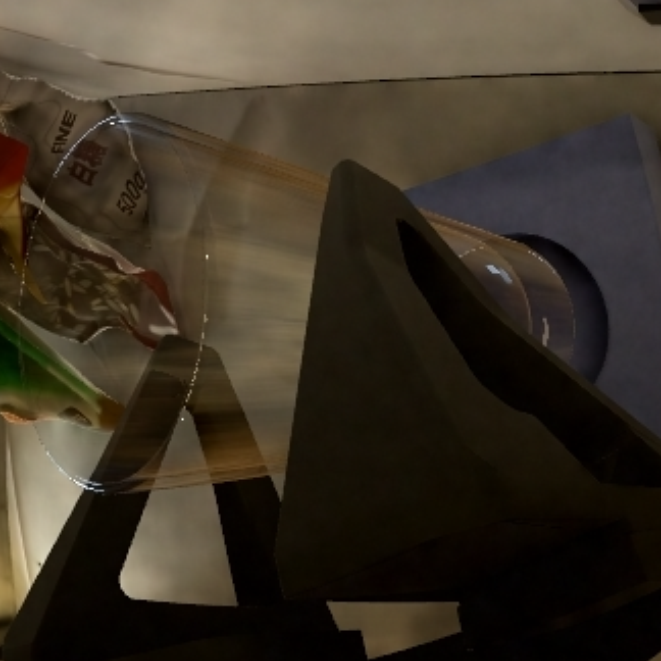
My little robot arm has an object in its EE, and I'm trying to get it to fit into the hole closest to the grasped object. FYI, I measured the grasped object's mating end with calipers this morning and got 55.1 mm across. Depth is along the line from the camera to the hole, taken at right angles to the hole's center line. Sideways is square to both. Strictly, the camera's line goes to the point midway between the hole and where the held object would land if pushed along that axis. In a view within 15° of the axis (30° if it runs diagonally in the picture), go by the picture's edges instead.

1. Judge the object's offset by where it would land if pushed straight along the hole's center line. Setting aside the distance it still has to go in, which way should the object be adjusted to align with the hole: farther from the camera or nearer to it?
Nearer

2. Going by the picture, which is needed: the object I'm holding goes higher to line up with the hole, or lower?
lower

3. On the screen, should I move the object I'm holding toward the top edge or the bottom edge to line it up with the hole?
bottom

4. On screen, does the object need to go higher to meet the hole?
No

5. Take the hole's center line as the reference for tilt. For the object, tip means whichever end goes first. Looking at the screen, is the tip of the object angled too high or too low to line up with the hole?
Too low
